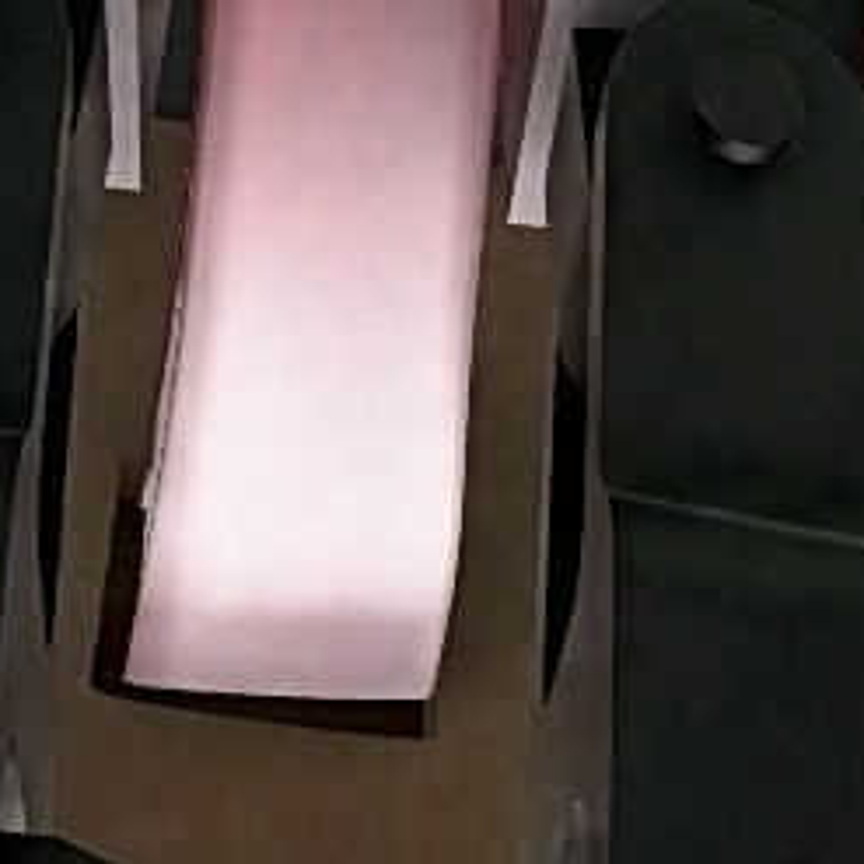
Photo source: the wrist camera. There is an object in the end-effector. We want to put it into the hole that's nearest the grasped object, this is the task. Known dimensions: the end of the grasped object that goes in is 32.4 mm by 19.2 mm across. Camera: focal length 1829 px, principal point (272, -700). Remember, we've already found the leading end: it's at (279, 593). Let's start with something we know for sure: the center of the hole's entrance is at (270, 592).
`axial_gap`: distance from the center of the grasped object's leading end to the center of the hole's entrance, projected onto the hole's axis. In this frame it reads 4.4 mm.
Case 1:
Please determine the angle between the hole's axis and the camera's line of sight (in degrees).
23 degrees
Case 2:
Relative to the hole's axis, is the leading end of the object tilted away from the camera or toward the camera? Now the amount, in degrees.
Away, 1 degree
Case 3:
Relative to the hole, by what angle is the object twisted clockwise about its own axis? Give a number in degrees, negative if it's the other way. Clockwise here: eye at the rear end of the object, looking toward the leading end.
-3
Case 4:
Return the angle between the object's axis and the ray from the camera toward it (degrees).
22 degrees
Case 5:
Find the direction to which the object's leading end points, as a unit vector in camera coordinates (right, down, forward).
[-0.04, 0.84, 0.55]
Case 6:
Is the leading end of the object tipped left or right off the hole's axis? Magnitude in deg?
Right, 3 degrees
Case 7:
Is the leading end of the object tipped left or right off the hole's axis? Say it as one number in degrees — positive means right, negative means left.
+3
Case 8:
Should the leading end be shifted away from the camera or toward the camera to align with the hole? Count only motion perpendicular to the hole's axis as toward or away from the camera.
Away
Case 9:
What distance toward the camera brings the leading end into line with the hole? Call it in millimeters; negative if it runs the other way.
-1.7
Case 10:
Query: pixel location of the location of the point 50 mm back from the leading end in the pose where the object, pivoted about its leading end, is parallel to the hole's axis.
(330, 352)
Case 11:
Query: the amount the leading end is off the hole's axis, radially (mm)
2.0 mm
